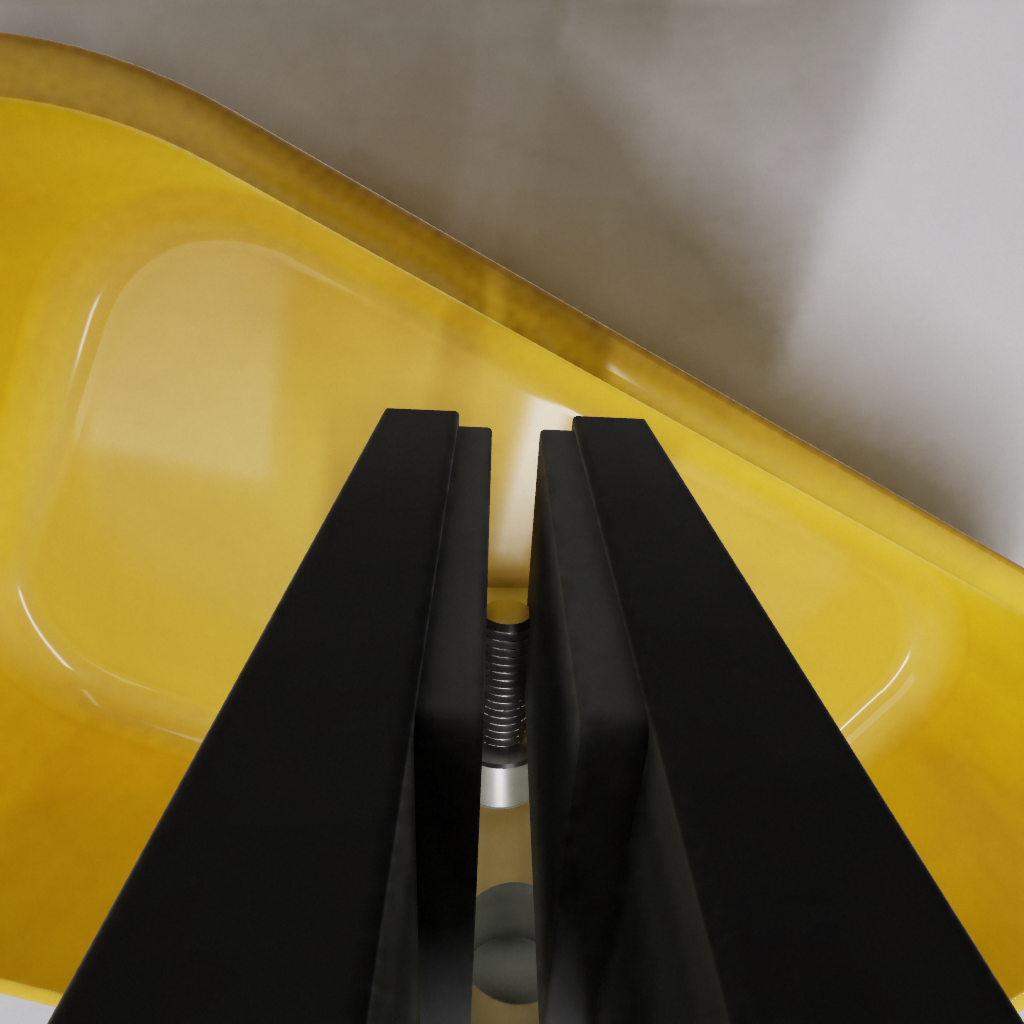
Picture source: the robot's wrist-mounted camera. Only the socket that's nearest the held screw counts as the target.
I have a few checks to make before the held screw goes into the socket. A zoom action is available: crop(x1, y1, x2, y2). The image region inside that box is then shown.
crop(170, 404, 790, 1024)
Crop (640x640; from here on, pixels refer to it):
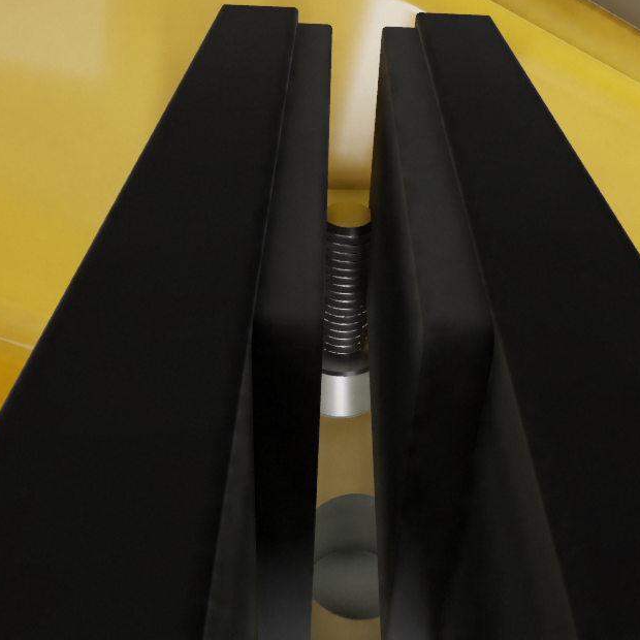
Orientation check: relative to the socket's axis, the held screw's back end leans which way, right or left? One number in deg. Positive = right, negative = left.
0
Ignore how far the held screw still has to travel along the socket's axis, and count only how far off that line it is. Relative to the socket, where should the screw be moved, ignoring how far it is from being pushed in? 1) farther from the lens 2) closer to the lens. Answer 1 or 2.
1
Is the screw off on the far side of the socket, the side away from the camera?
No
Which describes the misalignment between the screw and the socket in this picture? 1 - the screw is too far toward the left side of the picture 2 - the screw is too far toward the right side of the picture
1
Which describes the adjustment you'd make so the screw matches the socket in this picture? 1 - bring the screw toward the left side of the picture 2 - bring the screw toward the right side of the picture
2
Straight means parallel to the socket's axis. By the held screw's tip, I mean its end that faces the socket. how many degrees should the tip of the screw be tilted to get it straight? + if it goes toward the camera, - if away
-5°
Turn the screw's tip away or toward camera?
away
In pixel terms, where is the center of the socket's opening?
(358, 551)
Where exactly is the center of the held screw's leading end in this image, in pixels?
(338, 385)
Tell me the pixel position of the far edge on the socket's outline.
(361, 493)
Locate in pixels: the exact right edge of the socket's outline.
(420, 557)
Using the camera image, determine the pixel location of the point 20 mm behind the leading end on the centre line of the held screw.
(347, 221)
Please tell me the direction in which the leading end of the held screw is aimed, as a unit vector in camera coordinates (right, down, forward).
[-0.05, 0.92, 0.38]
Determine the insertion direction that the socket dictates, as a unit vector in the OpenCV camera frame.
[-0.05, 0.89, 0.46]
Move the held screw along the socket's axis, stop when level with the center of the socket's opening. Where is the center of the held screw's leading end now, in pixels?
(329, 556)
